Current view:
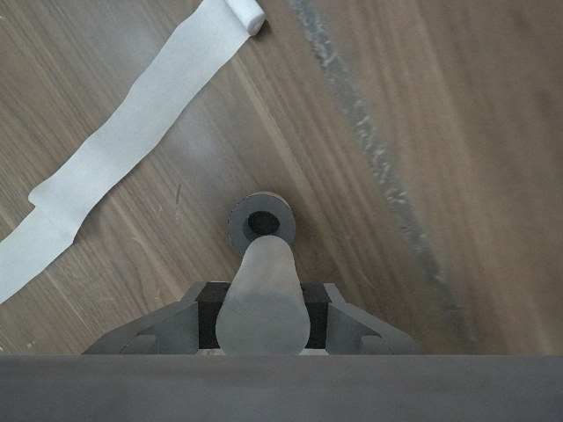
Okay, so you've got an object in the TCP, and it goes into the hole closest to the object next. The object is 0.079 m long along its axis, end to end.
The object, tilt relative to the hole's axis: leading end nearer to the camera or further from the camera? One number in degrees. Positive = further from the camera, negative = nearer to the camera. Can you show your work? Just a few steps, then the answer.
Leading end at [269, 255]
50 mm back along its center line: [266, 288]
If it were straight, that would be at [265, 293]
The difference has a component of 4.6 px nearer to the camera
At about 2.03 px/mm, that's 4.6 / 2.03 = 2.3 mm
Its back end leans asin(2.3 / 50) = 3° that way, so its leading end points further from the camera
So: +3

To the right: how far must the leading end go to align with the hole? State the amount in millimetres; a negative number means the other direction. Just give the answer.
-9.7

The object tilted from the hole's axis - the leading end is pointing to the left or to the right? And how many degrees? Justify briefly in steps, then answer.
Leading end at [269, 255]
50 mm back along its center line: [266, 288]
If it were straight, that would be at [265, 293]
The difference has a component of 0.5 px to the right
At about 2.16 px/mm, that's 0.5 / 2.16 = 0.2 mm
Its back end leans asin(0.2 / 50) = 0° that way
So: 0°

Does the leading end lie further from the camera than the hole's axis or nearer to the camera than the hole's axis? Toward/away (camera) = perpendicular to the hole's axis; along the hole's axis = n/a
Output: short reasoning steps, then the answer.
Leading end at [269, 255], hole at [261, 228]
Gap along the axis ≈ 33.7 mm
Pushed straight in, it lands at [270, 241]
Its miss has a component of 10.8 px further from the camera
Scale that way ≈ 1.14 px/mm
Offset = 10.8 / 1.14 = 9.5 mm
So: Further

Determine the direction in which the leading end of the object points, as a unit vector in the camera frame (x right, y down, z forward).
[-0.03, -0.10, 0.99]

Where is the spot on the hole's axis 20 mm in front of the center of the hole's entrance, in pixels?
[259, 234]
